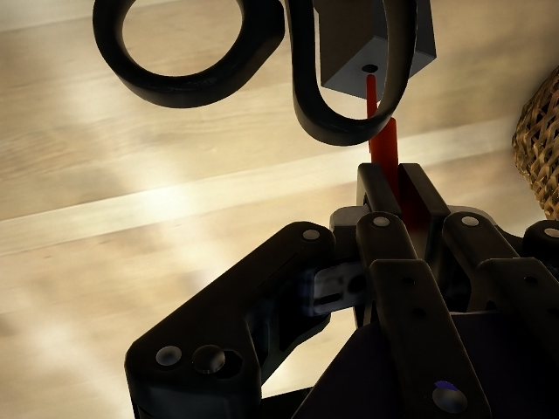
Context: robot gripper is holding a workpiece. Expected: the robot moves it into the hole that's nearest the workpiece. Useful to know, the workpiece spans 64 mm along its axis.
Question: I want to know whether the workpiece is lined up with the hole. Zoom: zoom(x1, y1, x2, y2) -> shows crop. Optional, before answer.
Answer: zoom(320, 30, 420, 130)
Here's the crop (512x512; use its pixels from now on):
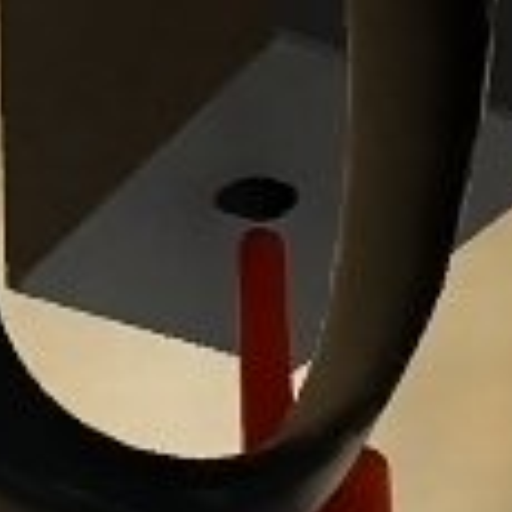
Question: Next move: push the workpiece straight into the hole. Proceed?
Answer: Yes. It's lined up and straight, so slide it straight in.
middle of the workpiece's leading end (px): [260, 232]
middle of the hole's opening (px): [257, 198]
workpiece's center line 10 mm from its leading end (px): [266, 348]
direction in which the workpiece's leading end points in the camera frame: [0.02, -0.95, 0.33]
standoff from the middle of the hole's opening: 2.9 mm
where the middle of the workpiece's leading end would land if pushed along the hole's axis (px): [258, 199]
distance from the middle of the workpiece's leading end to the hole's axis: 0.1 mm
